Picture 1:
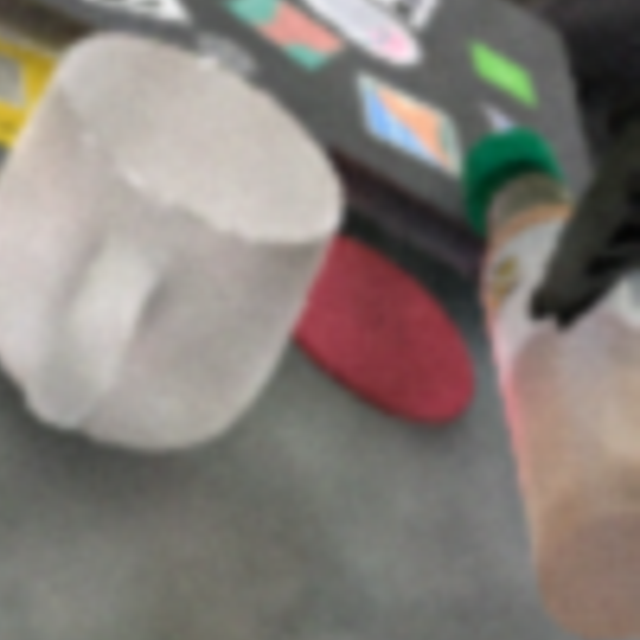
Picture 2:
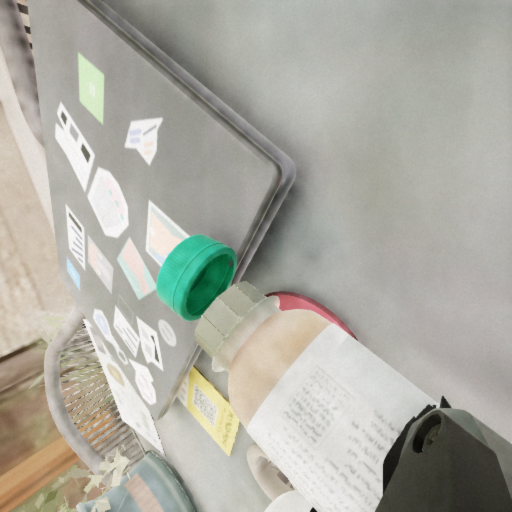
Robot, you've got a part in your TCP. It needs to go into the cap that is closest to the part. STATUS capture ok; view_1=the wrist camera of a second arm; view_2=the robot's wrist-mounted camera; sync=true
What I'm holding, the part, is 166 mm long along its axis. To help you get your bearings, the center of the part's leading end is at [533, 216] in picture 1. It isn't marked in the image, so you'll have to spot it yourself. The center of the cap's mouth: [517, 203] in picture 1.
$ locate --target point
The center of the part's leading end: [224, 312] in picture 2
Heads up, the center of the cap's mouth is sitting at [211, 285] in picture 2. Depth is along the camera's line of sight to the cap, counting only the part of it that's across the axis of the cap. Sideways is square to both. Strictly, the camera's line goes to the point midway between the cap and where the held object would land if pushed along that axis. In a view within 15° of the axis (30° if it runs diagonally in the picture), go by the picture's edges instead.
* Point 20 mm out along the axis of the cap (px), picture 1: [528, 243]
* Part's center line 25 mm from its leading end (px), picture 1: [547, 260]
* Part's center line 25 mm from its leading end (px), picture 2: [265, 350]
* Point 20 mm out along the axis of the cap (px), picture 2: [244, 306]
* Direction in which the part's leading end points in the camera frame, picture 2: [-0.72, -0.56, 0.41]
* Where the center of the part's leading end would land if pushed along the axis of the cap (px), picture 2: [200, 295]
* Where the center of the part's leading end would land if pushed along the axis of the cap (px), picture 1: [524, 186]
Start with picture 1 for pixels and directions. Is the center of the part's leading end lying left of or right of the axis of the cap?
Right
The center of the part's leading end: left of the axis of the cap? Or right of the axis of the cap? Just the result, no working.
Right
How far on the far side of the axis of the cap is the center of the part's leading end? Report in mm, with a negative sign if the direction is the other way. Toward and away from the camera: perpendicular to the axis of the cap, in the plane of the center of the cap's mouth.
-6.6
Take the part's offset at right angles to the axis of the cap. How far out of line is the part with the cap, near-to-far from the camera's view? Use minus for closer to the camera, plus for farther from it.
-6.6 mm
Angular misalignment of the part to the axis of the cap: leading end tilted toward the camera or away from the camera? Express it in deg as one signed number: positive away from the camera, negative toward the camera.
+8
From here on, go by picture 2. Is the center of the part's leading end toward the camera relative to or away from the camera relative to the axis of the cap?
Toward
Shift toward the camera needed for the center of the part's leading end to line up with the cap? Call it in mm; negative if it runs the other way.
-4.0
